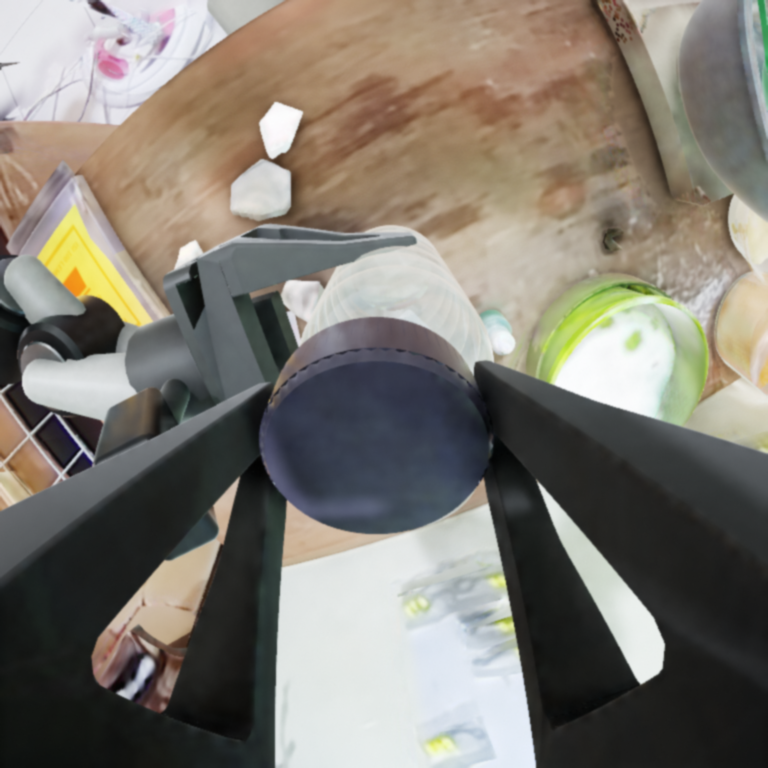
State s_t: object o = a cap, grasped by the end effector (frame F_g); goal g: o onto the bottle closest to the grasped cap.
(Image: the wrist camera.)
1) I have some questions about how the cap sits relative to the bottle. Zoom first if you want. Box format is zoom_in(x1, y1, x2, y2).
zoom_in(100, 170, 570, 640)
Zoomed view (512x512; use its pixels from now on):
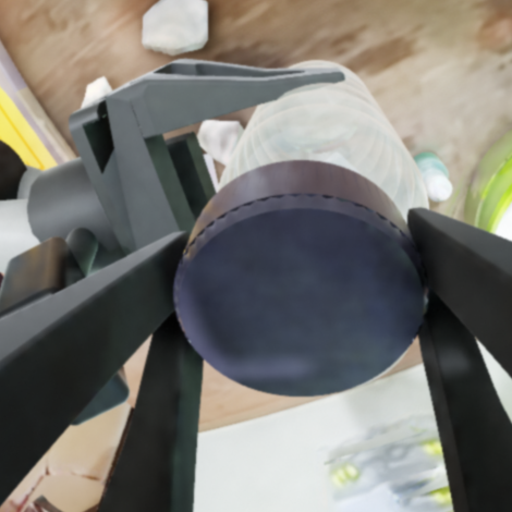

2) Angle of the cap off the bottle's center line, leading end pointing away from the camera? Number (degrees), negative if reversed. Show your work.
If it were straight, the cap would be seen about 34° from end-on
It's seen about 34° from end-on
Its rear end leans 34 - 34 = 0°
Answer: 0

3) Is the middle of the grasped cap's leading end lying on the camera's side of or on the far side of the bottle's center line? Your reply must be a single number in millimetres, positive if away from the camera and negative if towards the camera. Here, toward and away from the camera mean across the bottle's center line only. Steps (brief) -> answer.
Leading end at [301, 266], bottle at [326, 335]
Gap along the axis ≈ 3.0 mm
Pushed straight on, it lands at [301, 256]
Its miss has a component of 78.7 px towards the camera
Scale that way ≈ 4.1 px/mm
Offset = 78.7 / 4.1 = 19.2 mm
Answer: -19.2

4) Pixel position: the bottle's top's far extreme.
[325, 392]

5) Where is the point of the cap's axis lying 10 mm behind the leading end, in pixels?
[301, 302]

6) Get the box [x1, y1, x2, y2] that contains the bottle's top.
[237, 261, 415, 391]

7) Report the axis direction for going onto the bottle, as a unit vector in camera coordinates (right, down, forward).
[0.01, -0.50, 0.87]

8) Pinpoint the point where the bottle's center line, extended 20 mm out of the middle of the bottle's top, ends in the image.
[328, 414]

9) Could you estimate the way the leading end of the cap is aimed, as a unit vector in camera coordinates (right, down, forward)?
[-0.02, -0.49, 0.87]

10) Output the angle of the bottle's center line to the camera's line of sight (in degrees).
43

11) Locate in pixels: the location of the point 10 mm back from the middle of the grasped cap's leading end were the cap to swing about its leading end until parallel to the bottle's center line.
[299, 302]
